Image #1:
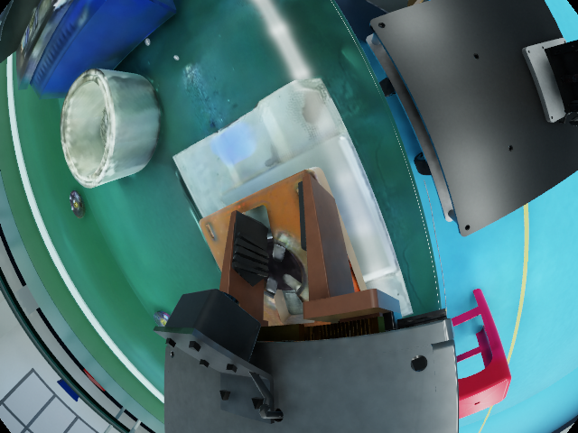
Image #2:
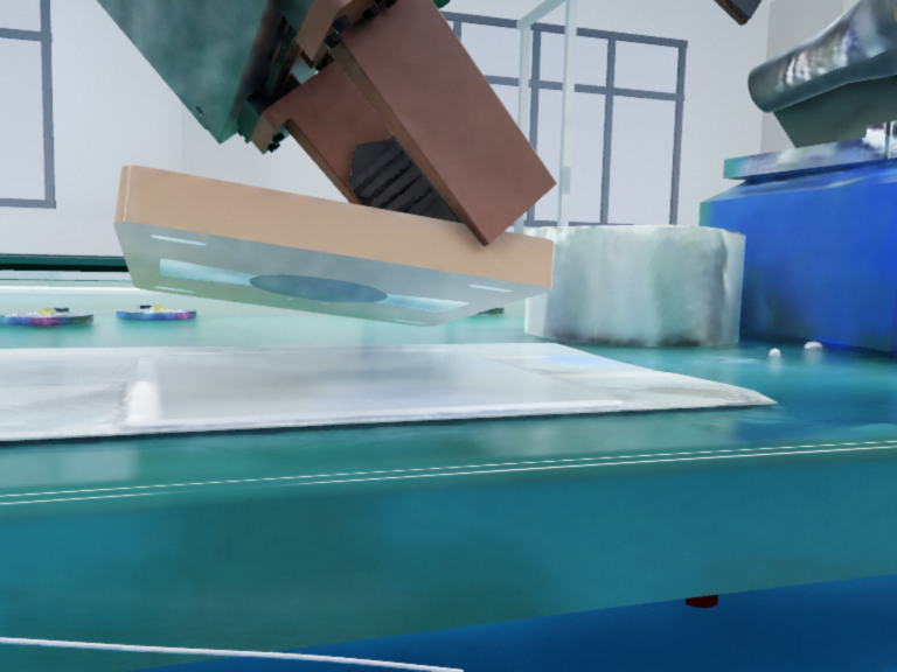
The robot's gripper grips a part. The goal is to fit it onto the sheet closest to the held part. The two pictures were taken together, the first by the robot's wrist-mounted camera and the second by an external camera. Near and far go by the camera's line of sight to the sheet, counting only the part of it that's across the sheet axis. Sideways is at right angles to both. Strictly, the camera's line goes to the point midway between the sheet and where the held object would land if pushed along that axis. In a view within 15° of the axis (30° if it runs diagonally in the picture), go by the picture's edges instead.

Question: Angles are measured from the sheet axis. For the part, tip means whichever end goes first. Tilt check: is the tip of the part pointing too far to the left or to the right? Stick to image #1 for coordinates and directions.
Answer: right

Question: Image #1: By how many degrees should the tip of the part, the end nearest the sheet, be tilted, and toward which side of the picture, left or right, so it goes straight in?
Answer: 13° to the left

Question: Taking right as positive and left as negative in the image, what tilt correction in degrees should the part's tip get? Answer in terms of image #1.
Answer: -13°

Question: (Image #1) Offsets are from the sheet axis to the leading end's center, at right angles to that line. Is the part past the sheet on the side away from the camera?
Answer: Yes

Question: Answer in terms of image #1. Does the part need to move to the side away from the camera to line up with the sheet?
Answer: No

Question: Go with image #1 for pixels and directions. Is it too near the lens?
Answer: No
